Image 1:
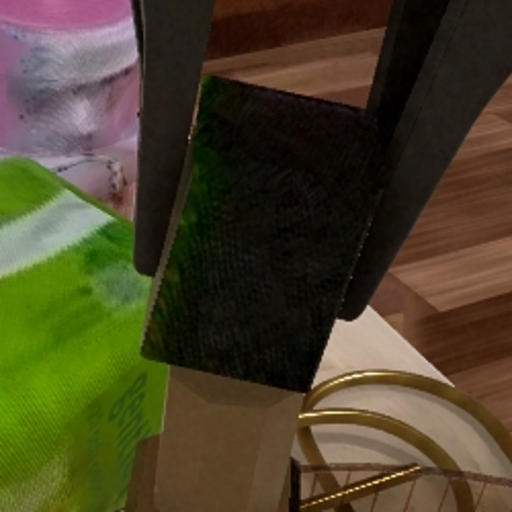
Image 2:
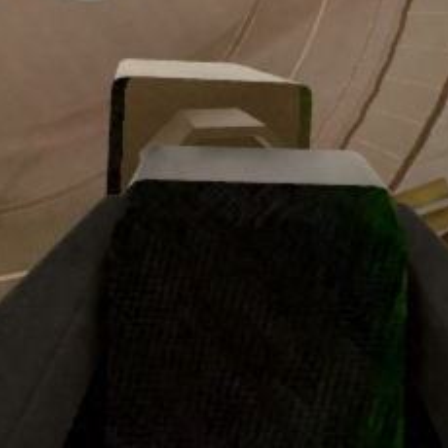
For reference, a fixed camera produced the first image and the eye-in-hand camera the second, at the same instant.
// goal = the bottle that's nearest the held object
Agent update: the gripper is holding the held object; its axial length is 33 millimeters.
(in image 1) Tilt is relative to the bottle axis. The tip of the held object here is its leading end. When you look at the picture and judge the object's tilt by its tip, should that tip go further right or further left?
The tip should go further right.

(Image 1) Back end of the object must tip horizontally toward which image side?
Left

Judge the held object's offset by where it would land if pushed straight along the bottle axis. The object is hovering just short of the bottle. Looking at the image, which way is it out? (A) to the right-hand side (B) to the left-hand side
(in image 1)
B

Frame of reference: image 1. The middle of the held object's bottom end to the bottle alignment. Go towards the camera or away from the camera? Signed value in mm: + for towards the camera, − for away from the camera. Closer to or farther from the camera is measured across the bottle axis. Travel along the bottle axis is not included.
7

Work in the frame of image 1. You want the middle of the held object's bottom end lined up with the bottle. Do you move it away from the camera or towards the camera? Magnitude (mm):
towards, 7 mm

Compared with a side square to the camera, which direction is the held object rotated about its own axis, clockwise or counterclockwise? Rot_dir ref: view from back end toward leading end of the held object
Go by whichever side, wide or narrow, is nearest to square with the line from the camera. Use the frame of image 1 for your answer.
counterclockwise

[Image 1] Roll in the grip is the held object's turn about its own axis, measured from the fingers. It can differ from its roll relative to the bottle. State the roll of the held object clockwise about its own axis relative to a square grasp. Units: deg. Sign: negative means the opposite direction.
0.3
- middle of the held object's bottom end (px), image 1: [228, 320]
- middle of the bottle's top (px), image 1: [237, 364]
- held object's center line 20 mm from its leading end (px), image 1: [262, 212]
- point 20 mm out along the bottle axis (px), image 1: [255, 255]
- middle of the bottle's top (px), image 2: [232, 213]
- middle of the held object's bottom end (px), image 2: [251, 274]
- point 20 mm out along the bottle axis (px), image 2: [255, 246]
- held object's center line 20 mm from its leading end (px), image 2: [254, 320]
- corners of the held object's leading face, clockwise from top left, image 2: [143, 144], [367, 151], [360, 403], [136, 397]
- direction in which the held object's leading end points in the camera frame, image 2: [0.00, 0.01, 1.00]
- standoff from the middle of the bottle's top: 4 mm
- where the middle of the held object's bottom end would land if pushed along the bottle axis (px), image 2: [247, 267]
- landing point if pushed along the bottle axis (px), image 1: [225, 338]

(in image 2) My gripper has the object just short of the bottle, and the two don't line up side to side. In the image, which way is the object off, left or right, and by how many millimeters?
Right, 2 mm

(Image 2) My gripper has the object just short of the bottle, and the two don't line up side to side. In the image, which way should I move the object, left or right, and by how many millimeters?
Left, 2 mm

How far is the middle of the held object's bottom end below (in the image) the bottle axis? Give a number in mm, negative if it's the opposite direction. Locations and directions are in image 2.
7

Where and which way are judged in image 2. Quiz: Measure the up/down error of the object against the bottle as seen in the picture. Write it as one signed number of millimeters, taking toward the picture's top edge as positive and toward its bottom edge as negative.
-7 mm
